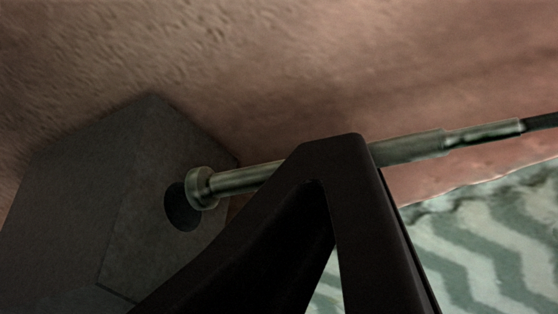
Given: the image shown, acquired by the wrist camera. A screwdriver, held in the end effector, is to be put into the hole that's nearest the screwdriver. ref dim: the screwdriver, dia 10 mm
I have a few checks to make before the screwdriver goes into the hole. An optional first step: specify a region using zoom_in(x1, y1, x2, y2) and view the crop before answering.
zoom_in(90, 110, 290, 310)
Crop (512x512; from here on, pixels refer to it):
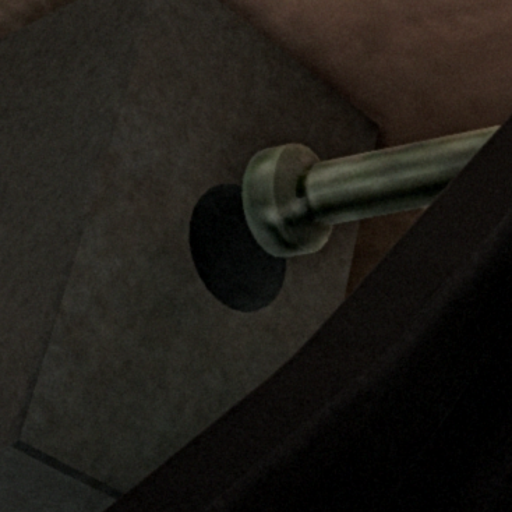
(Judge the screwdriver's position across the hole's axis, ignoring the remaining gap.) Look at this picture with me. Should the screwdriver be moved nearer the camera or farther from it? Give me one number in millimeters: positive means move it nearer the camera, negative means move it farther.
-4.9 mm
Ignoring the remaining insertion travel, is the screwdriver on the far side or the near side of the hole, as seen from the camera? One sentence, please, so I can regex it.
It is on the near side.
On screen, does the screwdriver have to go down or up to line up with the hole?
Down
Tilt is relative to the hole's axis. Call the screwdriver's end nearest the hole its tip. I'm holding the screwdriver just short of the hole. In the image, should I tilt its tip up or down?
Down
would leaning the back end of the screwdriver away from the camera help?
no
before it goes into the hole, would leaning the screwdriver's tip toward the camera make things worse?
yes
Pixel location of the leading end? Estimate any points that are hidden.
x=267, y=204
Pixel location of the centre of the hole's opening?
x=239, y=247
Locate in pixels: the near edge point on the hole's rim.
x=193, y=263
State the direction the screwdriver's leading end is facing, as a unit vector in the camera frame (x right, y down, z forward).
[-0.88, 0.18, 0.43]
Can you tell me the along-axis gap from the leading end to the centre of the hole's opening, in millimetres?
9.9 mm
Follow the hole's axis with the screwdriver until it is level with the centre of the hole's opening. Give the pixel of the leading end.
x=194, y=230
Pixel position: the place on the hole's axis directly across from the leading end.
x=311, y=223
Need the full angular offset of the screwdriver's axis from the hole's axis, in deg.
12°
